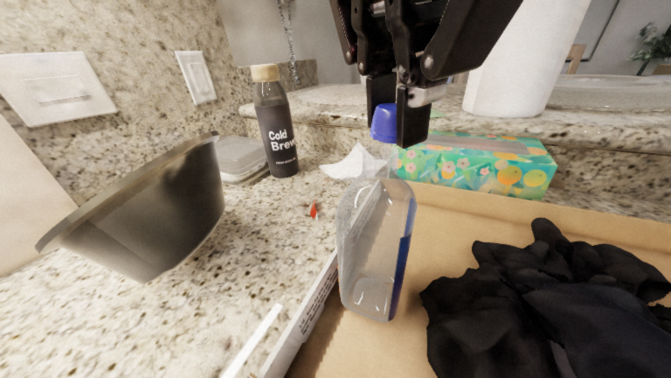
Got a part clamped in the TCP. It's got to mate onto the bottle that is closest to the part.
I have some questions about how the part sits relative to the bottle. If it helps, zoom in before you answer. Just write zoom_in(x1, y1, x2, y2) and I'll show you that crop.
zoom_in(350, 100, 460, 210)
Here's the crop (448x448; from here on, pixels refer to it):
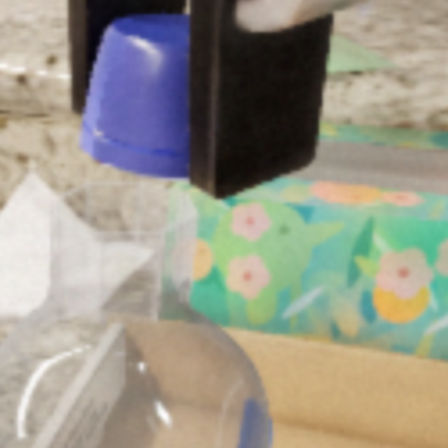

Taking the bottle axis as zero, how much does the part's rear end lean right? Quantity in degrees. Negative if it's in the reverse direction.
5

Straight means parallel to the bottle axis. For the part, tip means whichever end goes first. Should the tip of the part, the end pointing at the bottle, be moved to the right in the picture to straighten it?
Yes

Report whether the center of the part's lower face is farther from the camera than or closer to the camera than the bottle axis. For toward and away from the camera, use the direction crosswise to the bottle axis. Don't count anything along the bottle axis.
Farther

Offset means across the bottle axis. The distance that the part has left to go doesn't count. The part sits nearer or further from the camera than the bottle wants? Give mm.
Further, 12.7 mm.

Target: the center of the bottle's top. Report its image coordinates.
(122, 206)

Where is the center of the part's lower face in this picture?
(167, 152)

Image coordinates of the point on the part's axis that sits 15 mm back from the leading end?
(180, 68)

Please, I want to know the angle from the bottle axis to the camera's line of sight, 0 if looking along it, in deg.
67

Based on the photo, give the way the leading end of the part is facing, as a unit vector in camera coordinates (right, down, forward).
[-0.02, 0.84, 0.54]

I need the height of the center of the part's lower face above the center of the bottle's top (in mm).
5.4

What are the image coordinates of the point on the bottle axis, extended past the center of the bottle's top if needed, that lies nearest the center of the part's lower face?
(123, 177)

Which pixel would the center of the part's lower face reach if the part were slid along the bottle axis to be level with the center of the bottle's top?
(164, 180)

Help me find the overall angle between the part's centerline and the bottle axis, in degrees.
5
